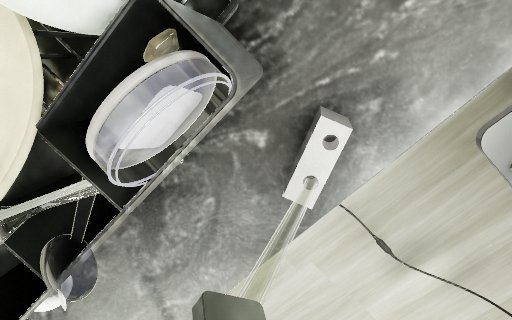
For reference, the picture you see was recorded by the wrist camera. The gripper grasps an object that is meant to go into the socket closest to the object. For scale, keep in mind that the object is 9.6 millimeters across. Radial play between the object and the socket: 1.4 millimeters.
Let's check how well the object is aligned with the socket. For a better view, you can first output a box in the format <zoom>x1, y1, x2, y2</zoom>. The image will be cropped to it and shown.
<zoom>260, 140, 360, 240</zoom>
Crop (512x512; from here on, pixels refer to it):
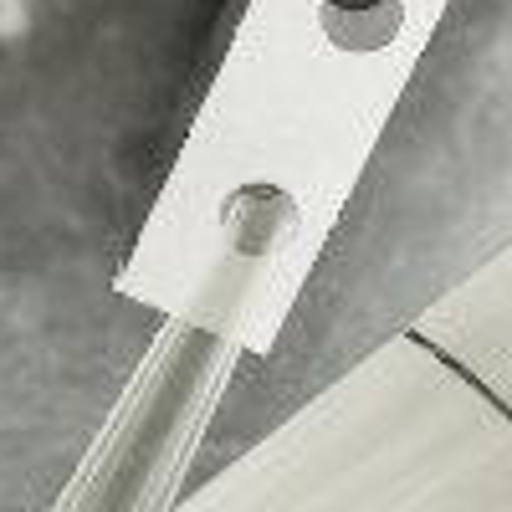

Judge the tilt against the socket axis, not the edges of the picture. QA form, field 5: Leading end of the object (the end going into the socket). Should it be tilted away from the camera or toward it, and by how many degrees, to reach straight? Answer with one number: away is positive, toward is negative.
-4°

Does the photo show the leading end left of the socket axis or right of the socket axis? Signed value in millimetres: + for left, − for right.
-0.8

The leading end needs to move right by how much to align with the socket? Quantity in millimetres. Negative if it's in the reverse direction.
-0.8

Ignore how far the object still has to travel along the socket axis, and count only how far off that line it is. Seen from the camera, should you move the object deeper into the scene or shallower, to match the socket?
Deeper

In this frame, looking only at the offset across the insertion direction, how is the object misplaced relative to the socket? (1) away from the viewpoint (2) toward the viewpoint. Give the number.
2

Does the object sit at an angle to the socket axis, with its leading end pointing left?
no

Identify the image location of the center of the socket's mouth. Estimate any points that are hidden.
[258, 219]

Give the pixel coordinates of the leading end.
[264, 221]

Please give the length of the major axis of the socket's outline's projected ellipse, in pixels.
82 px

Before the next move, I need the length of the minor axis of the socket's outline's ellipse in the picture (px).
76 px

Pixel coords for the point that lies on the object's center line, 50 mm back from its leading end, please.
[206, 330]

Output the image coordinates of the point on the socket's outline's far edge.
[257, 257]

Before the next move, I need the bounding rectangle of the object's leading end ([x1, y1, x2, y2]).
[232, 190, 296, 252]

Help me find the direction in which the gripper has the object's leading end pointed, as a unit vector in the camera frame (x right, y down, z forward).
[0.29, -0.21, 0.93]

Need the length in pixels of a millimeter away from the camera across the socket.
6.1

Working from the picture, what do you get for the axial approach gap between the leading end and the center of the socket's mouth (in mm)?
5.6 mm

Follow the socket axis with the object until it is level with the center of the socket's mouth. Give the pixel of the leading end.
[264, 209]

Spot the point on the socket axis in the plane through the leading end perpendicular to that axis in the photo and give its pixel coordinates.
[258, 232]
